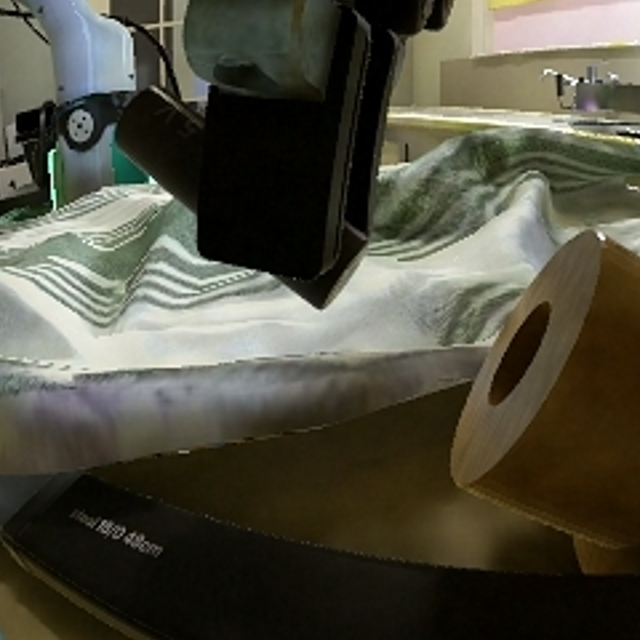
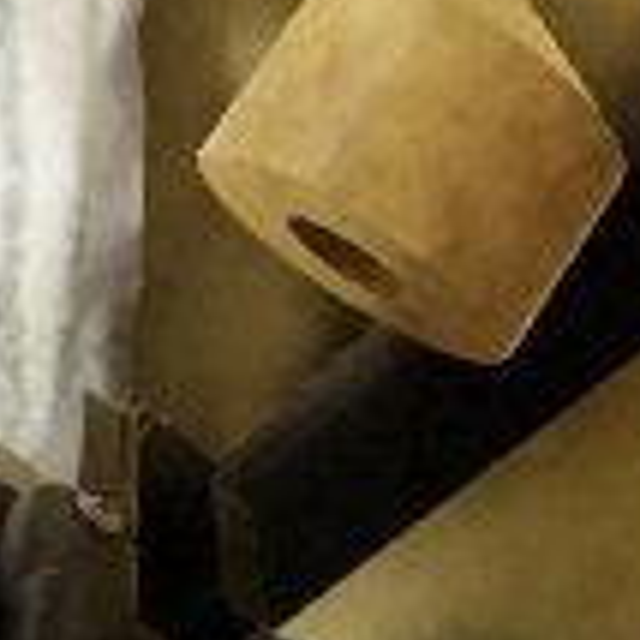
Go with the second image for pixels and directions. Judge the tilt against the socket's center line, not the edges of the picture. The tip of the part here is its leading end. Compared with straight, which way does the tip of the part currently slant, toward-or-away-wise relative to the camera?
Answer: Away from the camera

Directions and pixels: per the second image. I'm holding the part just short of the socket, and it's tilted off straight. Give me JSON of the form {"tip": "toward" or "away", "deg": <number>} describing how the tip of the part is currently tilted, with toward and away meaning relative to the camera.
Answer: {"tip": "away", "deg": 6}

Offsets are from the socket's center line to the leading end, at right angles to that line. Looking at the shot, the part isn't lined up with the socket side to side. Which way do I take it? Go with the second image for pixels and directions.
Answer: Right

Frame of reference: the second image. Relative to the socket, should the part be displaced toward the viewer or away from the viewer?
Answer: Toward the viewer
